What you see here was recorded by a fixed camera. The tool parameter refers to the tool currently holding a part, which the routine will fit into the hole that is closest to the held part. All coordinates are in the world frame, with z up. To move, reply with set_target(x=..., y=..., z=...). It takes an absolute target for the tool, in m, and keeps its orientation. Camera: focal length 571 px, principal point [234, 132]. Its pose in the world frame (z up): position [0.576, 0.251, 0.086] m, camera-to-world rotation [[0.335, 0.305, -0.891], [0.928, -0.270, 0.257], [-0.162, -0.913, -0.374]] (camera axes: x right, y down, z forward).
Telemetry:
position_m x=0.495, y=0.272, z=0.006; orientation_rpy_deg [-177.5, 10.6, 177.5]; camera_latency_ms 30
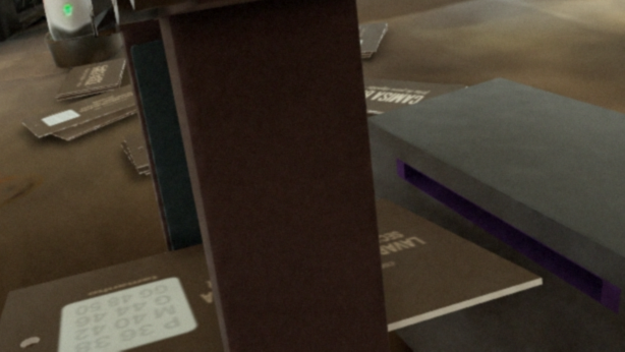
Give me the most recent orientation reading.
[-177.5, 10.6, 177.5]

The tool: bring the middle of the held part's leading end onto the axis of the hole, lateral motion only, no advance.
set_target(x=0.495, y=0.272, z=0.006)
